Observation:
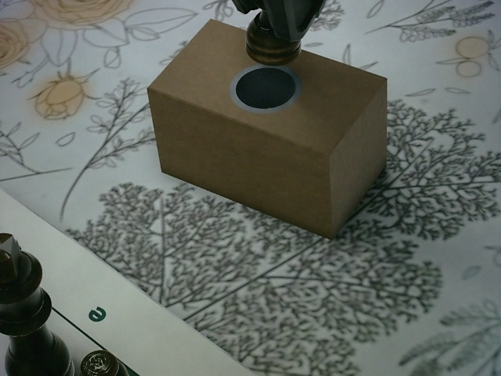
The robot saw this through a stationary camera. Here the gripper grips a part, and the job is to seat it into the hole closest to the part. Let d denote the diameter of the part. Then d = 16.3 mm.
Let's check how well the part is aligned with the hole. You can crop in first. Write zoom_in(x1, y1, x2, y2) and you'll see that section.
zoom_in(220, 20, 360, 160)
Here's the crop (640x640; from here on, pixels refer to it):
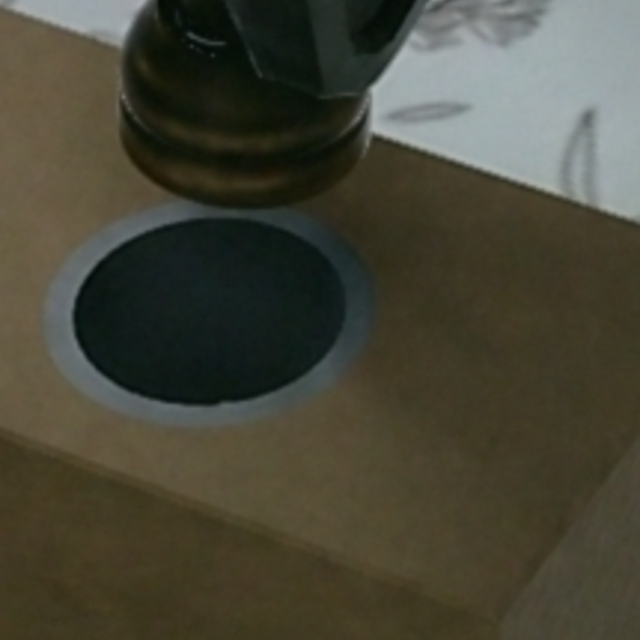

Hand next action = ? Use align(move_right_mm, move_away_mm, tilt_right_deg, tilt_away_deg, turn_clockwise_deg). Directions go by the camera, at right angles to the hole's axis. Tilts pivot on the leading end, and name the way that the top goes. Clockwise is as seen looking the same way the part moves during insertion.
align(-3.1, -7.5, -5, 0, 0)

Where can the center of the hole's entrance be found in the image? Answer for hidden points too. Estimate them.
(209, 310)

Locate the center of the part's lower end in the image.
(243, 127)

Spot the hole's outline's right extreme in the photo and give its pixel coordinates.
(346, 298)

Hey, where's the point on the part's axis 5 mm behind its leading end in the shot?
(245, 67)

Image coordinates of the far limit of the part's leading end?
(236, 44)

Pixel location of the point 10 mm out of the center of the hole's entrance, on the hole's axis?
(199, 192)

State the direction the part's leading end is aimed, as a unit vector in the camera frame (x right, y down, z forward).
[-0.02, 0.68, 0.74]

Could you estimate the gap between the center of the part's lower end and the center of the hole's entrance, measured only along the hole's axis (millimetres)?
8.6 mm

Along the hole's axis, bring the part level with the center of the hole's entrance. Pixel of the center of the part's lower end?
(250, 228)

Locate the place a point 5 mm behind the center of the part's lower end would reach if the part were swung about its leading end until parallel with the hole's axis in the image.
(238, 67)
